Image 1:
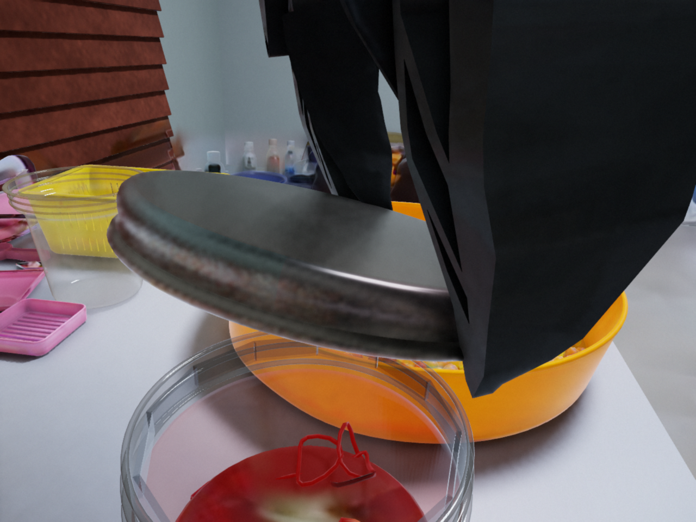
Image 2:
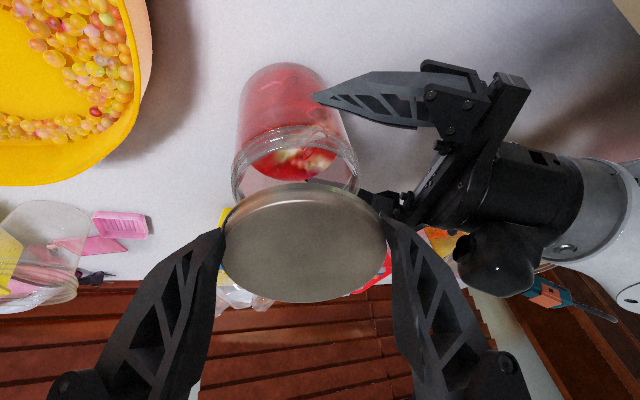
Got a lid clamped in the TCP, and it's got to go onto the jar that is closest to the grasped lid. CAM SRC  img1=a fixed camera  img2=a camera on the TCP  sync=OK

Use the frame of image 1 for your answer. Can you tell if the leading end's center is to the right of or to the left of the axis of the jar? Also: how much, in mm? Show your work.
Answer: Leading end at [325, 263], jar at [303, 414]
Gap along the axis ≈ 39.7 mm
Pushed straight on, it lands at [321, 408]
Its miss has a component of 17.6 px to the right
Scale that way ≈ 4.06 px/mm
Offset = 17.6 / 4.06 = 4.3 mm
Answer: Right, 4.3 mm
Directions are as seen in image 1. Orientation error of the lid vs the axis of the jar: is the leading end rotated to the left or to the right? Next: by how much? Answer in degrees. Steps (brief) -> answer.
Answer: Leading end at [325, 263]
10 mm back along its center line: [336, 219]
If it were straight, that would be at [327, 219]
The difference has a component of 9.7 px to the right
At about 4.77 px/mm, that's 9.7 / 4.77 = 2.0 mm
Its tail end leans asin(2.0 / 10) = 12° that way, so its leading end points to the left
Answer: Left, 12°
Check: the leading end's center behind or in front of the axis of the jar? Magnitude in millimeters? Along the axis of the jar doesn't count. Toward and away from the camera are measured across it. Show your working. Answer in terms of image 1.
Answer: Image 1: leading end at [325, 263], jar at [303, 414]
Image 2: leading end at [304, 247], jar at [299, 194]
Let g be the gap along the axis, d the offset away from image 1's camera, and s the offset to the right in image 1
s ≈ 4.3 mm
In image 1 it looks 31.1 mm out along the axis: 0.75 g + 0.66 d - 0.02 s = 31.1
In image 2 it looks -1.2 mm across the axis (right is positive): -0.98 d + 0.22 s = -1.2
Solving: g = 39.7 mm, d = 2.2 mm
Answer: Behind, 2.2 mm
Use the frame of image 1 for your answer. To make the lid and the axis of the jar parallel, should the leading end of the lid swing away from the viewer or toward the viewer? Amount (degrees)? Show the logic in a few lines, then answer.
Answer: If it were straight, the lid would be seen about 66° from end-on
It's seen about 75° from end-on
Its tail end leans 75 - 66 = 9° away from the viewer, so its leading end points toward the viewer
Answer: Away, 9°
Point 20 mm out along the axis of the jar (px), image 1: [304, 345]
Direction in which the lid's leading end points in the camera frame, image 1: [-0.24, 0.94, 0.24]
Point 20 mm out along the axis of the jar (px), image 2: [302, 220]
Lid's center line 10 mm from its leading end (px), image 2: [303, 262]
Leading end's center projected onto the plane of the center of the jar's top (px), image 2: [296, 190]
